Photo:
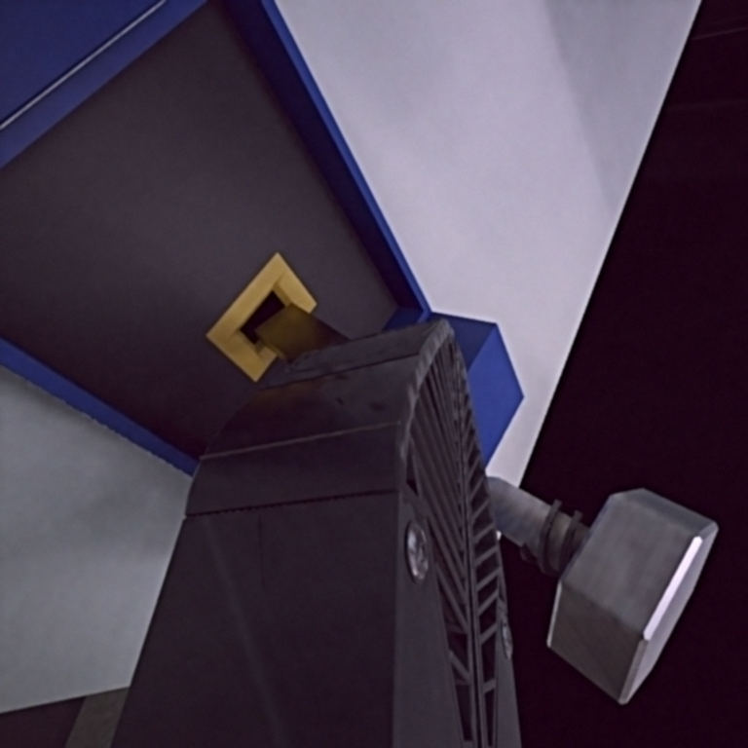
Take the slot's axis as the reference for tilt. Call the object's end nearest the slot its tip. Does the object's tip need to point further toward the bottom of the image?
Yes
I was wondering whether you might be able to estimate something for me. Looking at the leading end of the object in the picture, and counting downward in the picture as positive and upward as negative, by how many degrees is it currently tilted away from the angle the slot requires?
-11°
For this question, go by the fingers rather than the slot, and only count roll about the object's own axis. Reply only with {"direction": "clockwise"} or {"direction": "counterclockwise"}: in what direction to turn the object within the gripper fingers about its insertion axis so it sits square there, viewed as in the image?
{"direction": "counterclockwise"}
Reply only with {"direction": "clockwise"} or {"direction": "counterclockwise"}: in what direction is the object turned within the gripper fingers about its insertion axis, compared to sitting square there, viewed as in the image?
{"direction": "clockwise"}
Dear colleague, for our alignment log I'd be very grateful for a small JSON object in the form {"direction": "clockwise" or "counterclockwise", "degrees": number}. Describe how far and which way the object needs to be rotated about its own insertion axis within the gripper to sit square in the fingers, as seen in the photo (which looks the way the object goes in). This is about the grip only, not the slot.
{"direction": "counterclockwise", "degrees": 8}
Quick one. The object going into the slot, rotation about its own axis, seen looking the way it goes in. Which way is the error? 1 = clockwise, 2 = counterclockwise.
1
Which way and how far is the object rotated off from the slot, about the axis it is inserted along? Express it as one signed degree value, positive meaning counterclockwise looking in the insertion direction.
-9°
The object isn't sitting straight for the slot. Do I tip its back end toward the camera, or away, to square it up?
Away
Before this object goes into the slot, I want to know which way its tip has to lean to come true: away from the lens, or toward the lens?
Toward the lens
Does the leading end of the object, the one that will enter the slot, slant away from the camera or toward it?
away
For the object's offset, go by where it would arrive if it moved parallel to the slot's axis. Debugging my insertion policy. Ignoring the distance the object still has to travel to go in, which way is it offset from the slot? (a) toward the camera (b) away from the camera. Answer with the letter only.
b
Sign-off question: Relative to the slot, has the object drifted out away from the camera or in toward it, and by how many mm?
Out away from the camera, 2.1 mm
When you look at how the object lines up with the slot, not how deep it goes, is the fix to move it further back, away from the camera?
No
